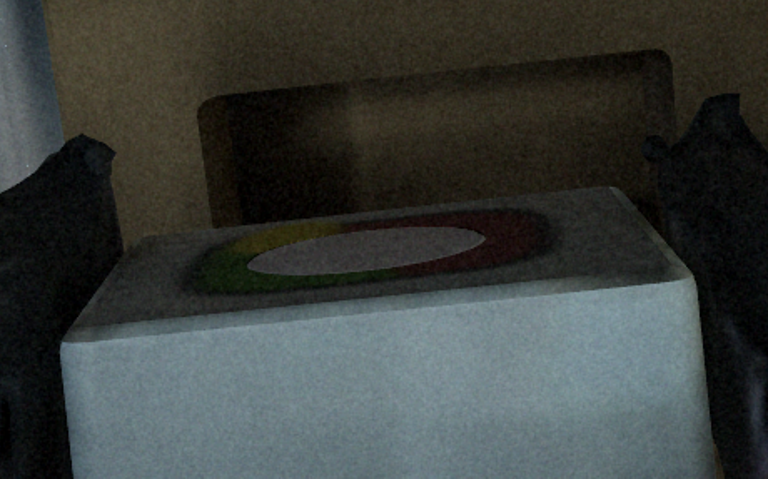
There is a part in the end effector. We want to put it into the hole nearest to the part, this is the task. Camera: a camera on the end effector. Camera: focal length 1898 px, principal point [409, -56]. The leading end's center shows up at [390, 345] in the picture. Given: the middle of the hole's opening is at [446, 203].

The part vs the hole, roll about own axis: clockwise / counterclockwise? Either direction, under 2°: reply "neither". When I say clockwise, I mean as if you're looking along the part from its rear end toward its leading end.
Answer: neither
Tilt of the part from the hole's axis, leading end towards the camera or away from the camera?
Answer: Away
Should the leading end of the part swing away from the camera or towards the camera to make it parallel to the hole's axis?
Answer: Towards
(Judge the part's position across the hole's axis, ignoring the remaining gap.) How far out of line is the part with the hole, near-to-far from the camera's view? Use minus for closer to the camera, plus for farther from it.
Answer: +2.1 mm
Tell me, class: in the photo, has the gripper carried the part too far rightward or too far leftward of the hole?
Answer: It has carried it too far leftward.
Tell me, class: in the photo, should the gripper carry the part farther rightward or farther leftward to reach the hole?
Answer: It should carry it farther rightward.
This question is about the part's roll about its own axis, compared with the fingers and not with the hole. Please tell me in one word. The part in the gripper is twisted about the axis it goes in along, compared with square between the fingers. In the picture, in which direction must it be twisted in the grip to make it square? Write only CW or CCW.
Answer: CW
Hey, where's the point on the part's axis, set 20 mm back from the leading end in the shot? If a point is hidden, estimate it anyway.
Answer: [388, 415]
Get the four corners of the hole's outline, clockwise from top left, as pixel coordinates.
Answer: [194, 96], [671, 47], [688, 307], [230, 353]
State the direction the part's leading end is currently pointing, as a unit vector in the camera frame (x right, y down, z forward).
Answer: [-0.01, -0.02, 1.00]
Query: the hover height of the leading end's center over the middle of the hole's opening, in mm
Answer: 20.6 mm
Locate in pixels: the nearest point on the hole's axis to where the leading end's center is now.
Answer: [457, 316]
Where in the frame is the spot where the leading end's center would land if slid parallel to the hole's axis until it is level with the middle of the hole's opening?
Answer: [387, 229]
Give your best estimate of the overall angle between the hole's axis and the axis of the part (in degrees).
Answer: 15°
